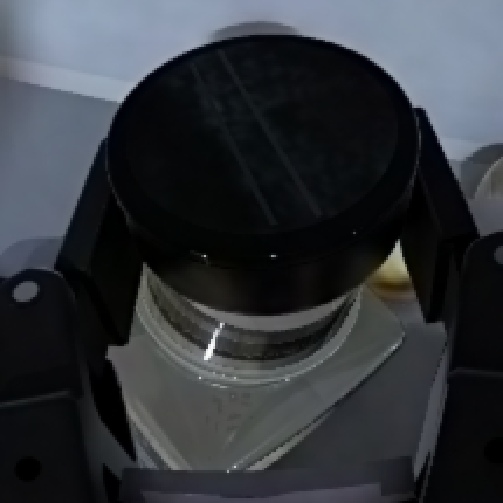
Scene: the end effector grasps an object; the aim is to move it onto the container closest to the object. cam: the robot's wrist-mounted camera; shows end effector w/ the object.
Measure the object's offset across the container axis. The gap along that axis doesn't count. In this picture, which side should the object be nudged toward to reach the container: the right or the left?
It should be nudged toward the right.
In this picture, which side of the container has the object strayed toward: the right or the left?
It has strayed toward the left.
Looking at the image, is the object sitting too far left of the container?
Yes
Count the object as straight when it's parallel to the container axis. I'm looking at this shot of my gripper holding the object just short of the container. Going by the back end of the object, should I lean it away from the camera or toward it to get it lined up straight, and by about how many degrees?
Away from the camera, 4°
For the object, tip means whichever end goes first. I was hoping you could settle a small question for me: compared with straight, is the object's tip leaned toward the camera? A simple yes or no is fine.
No
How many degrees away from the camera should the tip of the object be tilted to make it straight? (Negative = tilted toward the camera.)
-4°
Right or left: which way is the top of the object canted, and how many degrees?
Left, 14 degrees
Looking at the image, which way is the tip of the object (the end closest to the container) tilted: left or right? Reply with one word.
right
